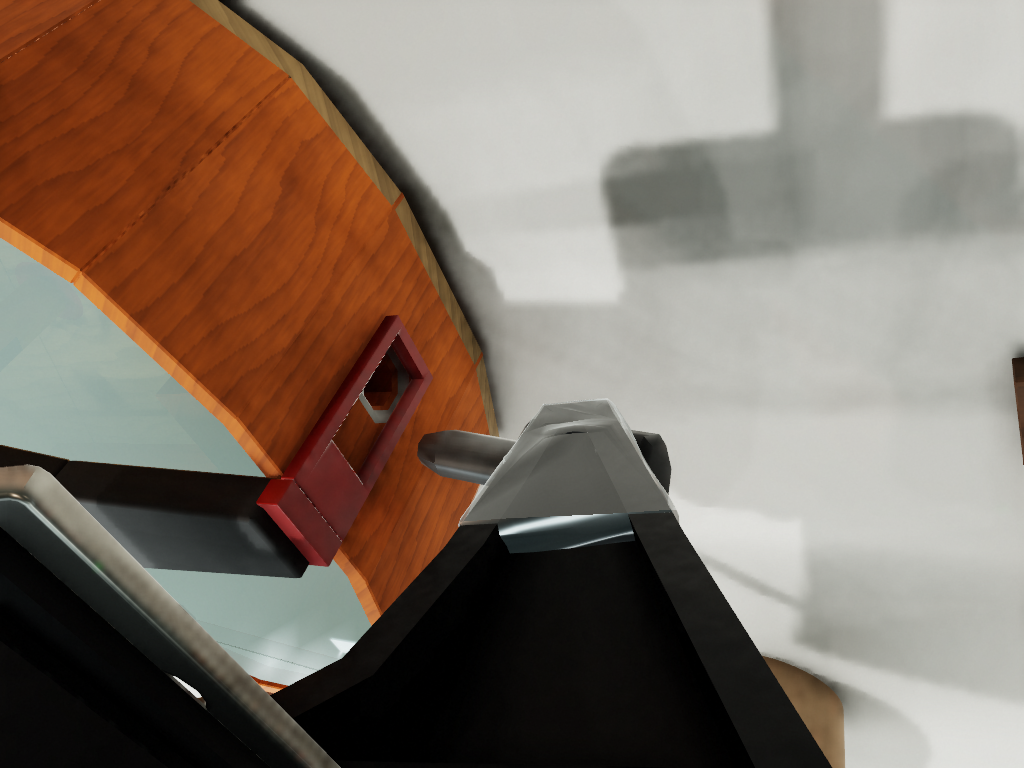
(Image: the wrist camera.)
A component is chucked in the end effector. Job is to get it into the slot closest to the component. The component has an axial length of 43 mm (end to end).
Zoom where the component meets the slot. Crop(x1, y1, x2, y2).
crop(240, 340, 580, 680)
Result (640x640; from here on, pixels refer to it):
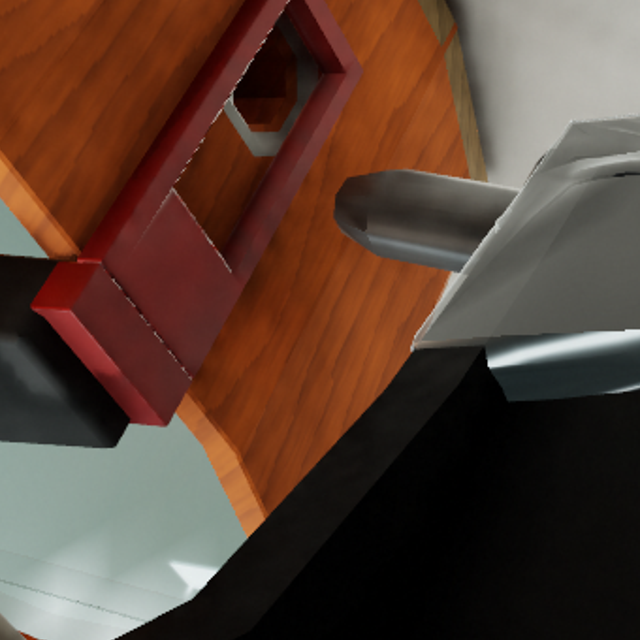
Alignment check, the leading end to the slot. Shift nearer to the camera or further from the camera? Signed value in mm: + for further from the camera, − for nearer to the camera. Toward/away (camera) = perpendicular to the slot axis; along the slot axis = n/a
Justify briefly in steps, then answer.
Leading end at (348, 203), slot at (265, 127)
Gap along the axis ≈ 4.8 mm
Pushed straight in, it lands at (307, 203)
Its miss has a component of 41.3 px further from the camera
Scale that way ≈ 6.4 px/mm
Offset = 41.3 / 6.4 = 6.5 mm
Answer: -6.5
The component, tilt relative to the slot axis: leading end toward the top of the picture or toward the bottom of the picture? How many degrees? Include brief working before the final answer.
Leading end at (348, 203)
10 mm back along its center line: (437, 220)
If it were straight, that would be at (438, 204)
The difference has a component of 16.6 px toward the bottom of the picture
At about 10.97 px/mm, that's 16.6 / 10.97 = 1.5 mm
Its rear end leans asin(1.5 / 10) = 9° that way, so its leading end points toward the top of the picture
Answer: Up, 9°
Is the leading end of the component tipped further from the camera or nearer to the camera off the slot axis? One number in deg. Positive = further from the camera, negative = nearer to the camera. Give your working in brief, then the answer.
If it were straight, the component would be seen about 56° from end-on
It's seen about 56° from end-on
Its rear end leans 56 - 56 = 0°
Answer: 0
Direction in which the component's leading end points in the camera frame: [-0.87, -0.12, 0.48]
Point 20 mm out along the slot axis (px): (451, 123)
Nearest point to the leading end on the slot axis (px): (307, 126)
